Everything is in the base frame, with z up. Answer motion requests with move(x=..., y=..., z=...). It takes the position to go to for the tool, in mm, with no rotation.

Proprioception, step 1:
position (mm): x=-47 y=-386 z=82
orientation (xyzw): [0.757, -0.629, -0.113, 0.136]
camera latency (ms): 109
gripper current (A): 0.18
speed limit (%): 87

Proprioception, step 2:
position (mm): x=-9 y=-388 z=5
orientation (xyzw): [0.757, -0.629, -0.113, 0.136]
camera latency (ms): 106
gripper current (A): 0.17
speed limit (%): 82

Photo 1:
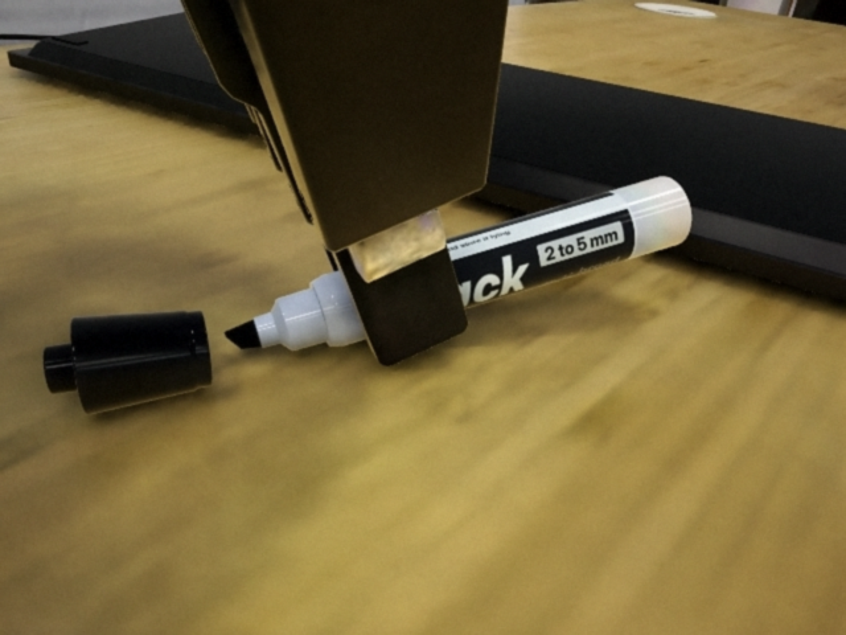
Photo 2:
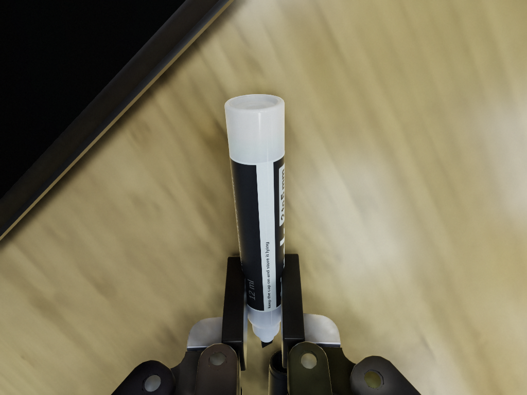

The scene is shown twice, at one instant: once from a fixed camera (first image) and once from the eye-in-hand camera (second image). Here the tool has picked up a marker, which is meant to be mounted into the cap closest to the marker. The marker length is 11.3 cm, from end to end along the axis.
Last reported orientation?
[0.757, -0.629, -0.113, 0.136]

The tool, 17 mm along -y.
move(x=-9, y=-405, z=5)

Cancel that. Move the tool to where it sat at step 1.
move(x=-47, y=-386, z=82)
